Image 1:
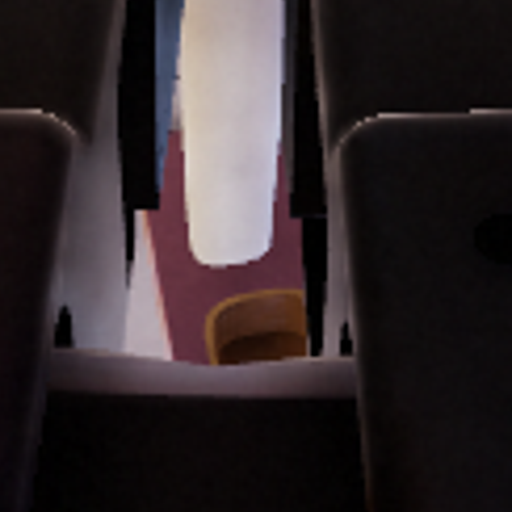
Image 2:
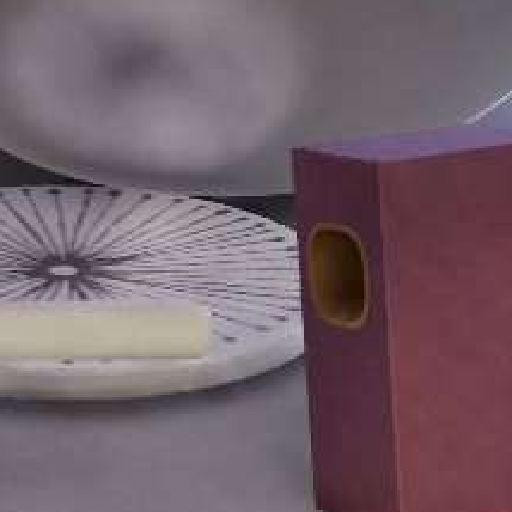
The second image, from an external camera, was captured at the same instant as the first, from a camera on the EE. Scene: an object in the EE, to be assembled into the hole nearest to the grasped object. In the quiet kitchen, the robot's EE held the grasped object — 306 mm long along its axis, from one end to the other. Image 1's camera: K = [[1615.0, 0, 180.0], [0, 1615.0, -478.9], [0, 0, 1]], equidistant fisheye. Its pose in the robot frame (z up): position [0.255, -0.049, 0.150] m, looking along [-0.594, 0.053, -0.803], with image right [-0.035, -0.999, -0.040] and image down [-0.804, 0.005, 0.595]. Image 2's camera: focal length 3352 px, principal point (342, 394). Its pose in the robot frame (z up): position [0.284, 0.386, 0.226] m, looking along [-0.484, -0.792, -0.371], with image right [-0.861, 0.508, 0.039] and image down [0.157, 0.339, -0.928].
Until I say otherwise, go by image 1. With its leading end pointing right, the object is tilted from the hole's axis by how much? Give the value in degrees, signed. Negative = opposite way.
-1
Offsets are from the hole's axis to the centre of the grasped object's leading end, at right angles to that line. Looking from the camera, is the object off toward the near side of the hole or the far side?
Far side
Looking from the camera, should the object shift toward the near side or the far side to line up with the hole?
Near side
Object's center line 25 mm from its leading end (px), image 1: (229, 168)
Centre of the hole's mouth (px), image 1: (268, 338)
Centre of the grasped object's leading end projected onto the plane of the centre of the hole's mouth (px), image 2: (355, 303)
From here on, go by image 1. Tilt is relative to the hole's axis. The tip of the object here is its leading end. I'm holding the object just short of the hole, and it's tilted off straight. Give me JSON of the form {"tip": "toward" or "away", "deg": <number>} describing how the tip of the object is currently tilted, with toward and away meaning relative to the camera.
{"tip": "away", "deg": 7}
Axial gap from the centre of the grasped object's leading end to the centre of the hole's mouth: 28.5 mm
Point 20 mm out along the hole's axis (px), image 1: (269, 282)
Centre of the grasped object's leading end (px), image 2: (198, 329)
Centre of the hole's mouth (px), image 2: (337, 275)
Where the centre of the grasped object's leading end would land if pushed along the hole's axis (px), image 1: (231, 321)
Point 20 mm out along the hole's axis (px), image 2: (229, 292)
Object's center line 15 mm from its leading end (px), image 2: (112, 332)
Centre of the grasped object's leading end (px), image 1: (229, 237)
